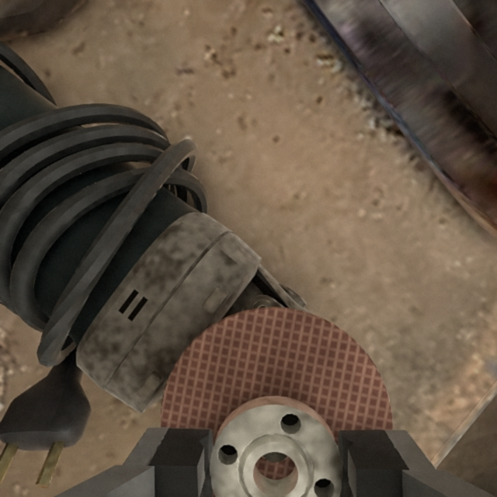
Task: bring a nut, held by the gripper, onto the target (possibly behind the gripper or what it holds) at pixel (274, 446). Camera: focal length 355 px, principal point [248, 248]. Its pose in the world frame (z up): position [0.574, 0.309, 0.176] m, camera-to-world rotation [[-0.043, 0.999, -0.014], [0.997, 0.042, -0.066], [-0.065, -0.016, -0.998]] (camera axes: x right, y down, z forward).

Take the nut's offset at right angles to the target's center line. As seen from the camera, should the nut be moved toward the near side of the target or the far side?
near
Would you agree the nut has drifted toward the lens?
No
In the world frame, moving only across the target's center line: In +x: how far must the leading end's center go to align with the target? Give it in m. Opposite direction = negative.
-0.0022
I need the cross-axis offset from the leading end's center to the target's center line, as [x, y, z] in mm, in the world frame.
[-2.2, -0.2, 0.0]
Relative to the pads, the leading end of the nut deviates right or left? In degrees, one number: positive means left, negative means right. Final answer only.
0
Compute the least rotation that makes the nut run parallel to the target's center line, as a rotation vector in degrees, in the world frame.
[0, 0, 0]
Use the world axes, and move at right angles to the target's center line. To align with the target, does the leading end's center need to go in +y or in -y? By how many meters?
0.0002 m -y
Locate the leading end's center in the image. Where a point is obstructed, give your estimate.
[275, 458]
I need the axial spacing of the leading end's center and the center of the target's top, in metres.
0.0014
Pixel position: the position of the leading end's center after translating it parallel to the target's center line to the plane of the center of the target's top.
[275, 455]
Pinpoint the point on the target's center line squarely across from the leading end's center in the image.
[274, 449]
